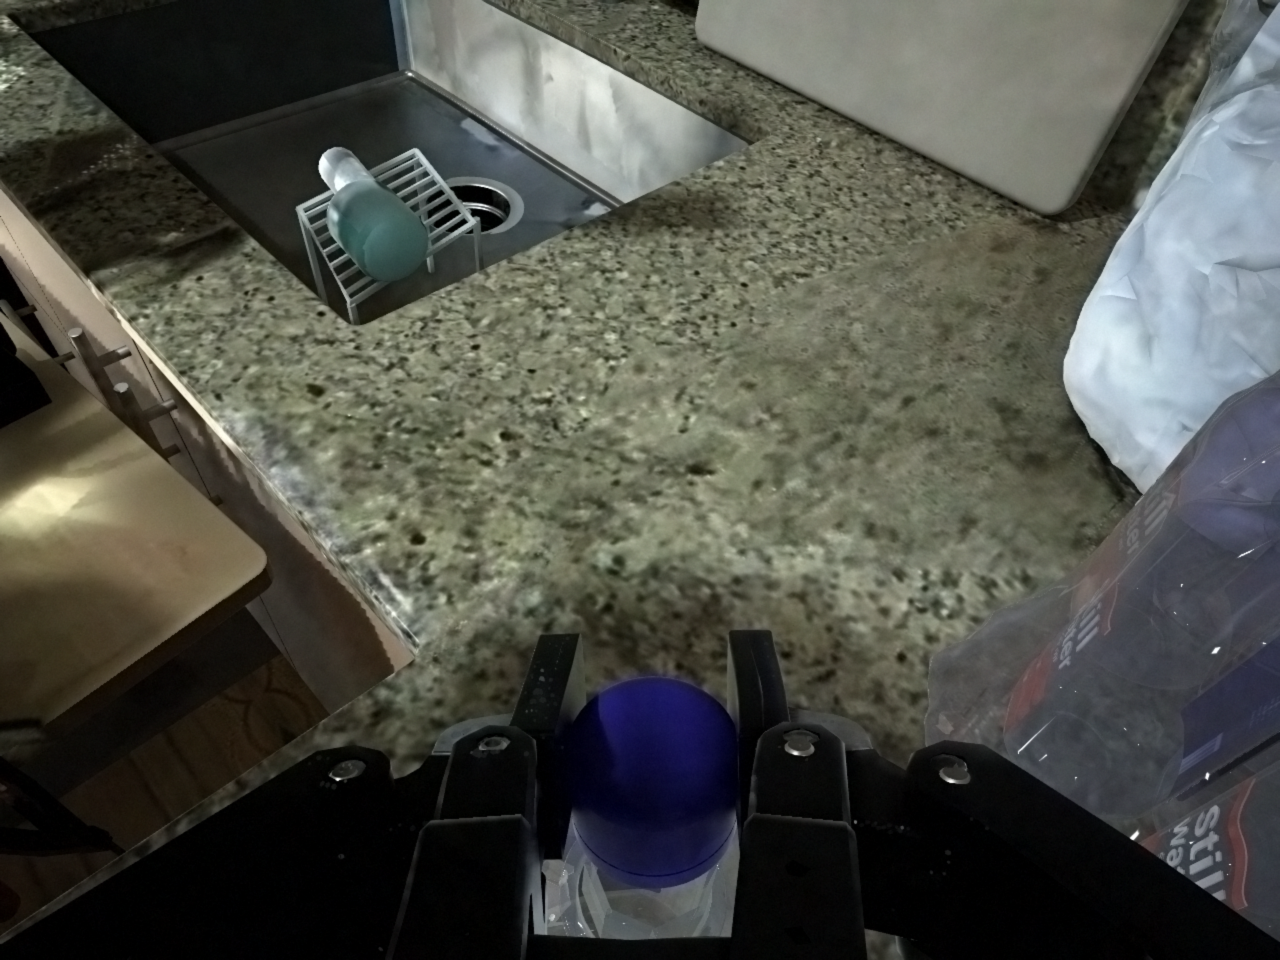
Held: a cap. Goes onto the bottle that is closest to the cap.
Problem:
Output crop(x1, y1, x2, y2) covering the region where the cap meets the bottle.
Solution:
crop(460, 630, 790, 960)
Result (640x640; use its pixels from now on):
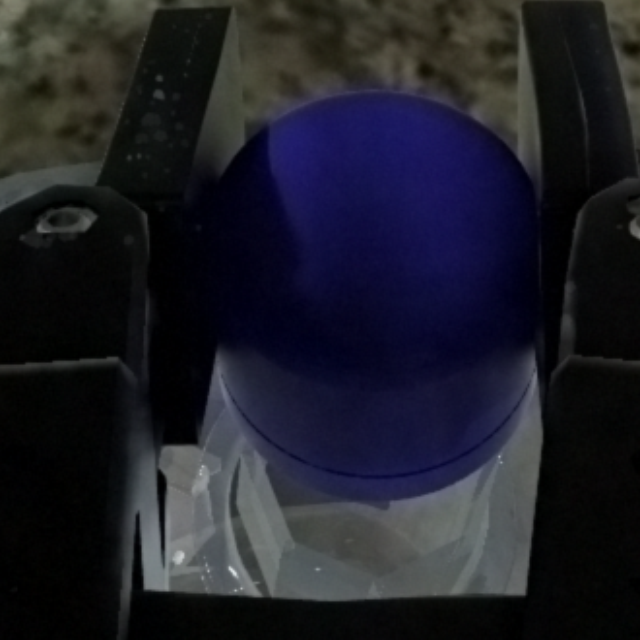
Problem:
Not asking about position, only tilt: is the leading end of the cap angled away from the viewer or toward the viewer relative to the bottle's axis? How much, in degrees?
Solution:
12° toward
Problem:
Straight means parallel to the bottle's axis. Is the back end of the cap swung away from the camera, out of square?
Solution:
Yes
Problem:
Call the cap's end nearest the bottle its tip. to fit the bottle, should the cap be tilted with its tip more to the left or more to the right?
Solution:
left
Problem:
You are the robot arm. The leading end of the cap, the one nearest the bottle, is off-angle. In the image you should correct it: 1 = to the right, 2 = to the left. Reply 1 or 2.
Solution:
2
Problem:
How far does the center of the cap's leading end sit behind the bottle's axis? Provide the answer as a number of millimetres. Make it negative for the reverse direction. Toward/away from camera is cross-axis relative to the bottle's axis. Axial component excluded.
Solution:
7.0
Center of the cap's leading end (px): [377, 347]
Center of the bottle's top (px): [373, 450]
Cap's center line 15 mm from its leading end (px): [375, 246]
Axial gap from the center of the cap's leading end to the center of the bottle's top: 5.6 mm
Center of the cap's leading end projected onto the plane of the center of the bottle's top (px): [372, 367]
